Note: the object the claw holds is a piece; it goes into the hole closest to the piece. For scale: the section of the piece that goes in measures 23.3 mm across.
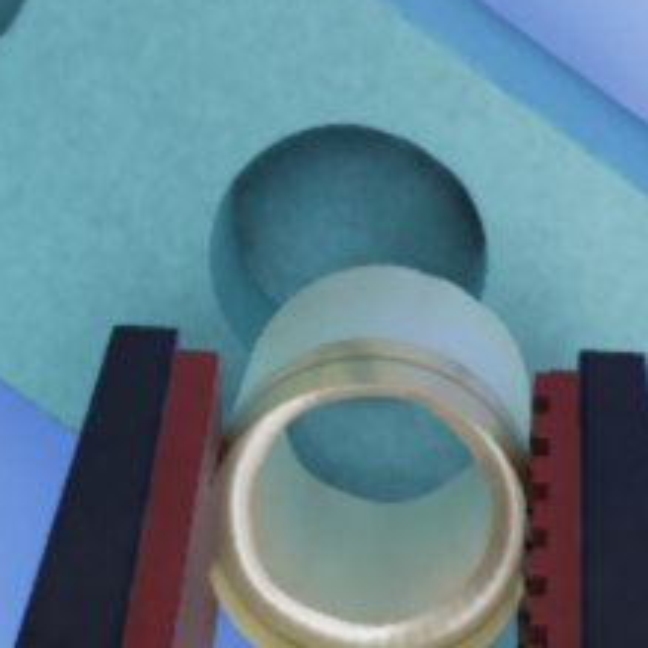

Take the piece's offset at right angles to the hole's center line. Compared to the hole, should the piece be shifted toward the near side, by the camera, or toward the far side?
Toward the near side, 7.8 mm.
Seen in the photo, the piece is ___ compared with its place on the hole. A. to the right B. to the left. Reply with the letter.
A
